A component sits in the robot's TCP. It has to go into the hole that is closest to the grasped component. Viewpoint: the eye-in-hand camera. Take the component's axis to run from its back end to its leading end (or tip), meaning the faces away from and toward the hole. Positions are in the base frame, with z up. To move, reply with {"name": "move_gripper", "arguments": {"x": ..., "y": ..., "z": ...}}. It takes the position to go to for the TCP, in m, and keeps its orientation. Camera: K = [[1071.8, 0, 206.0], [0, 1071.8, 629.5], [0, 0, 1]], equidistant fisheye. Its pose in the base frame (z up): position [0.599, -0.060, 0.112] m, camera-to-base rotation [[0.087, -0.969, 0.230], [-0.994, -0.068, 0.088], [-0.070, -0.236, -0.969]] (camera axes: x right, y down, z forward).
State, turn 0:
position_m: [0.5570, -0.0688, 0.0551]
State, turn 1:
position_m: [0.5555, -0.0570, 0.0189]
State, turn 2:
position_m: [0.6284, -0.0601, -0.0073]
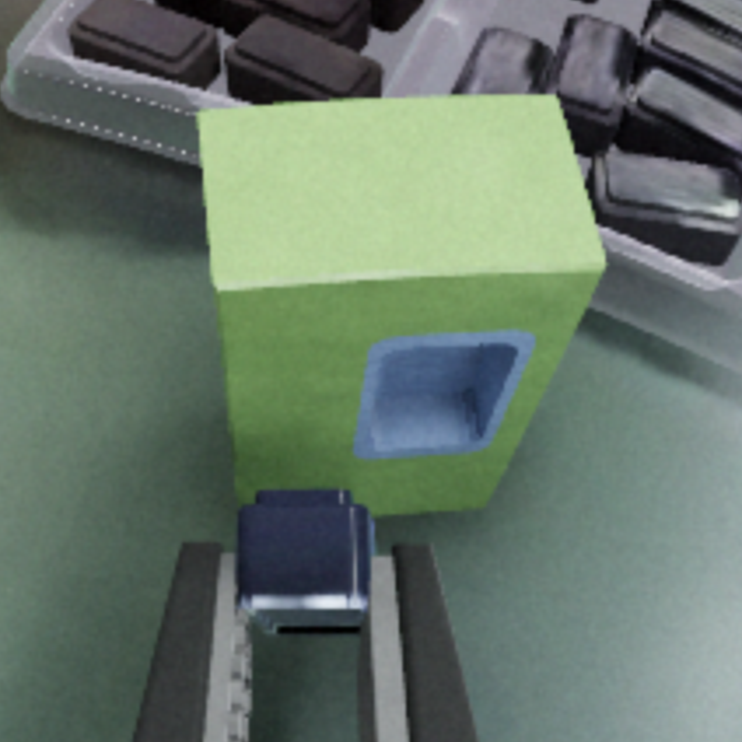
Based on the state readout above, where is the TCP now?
[0.6284, -0.0601, -0.0073]
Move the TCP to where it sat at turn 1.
{"name": "move_gripper", "arguments": {"x": 0.5555, "y": -0.0570, "z": 0.0189}}
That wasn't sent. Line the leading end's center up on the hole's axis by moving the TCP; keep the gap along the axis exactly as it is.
{"name": "move_gripper", "arguments": {"x": 0.6310, "y": -0.0767, "z": -0.0072}}
